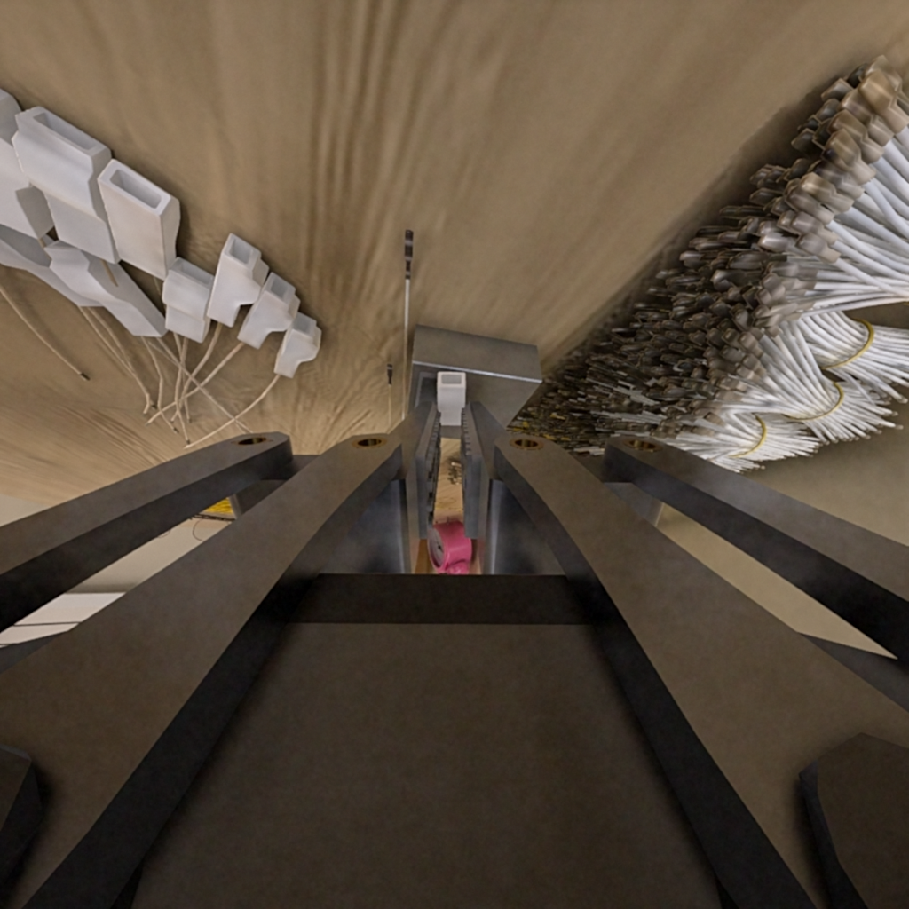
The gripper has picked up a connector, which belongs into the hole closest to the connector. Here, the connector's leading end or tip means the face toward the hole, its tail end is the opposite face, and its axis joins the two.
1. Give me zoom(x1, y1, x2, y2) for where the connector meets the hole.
zoom(380, 290, 550, 460)
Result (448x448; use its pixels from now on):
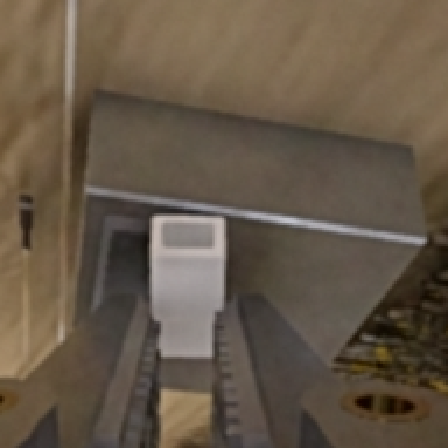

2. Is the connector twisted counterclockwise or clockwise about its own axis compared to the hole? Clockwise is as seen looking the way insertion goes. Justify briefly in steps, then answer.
Across its leading end, its midline runs from (155,274) to (220,275)
Matched to the hole, that would run from (156,270) to (219,279)
So it's rolled about 11° counterclockwise
Final answer: counterclockwise

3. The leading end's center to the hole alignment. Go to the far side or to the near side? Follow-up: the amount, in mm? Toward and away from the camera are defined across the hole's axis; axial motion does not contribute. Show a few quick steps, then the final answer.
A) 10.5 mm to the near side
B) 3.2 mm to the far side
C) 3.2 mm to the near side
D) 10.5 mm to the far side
Leading end at (187,275), hole at (144,294)
Gap along the axis ≈ 3.4 mm
Pushed straight in, it lands at (188,256)
Its miss has a component of 39.4 px to the near side
Scale that way ≈ 3.75 px/mm
Offset = 39.4 / 3.75 = 10.5 mm
Final answer: D
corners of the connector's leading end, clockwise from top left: (152,214), (224,215), (216,323), (158,322)
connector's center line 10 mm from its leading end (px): (187,331)
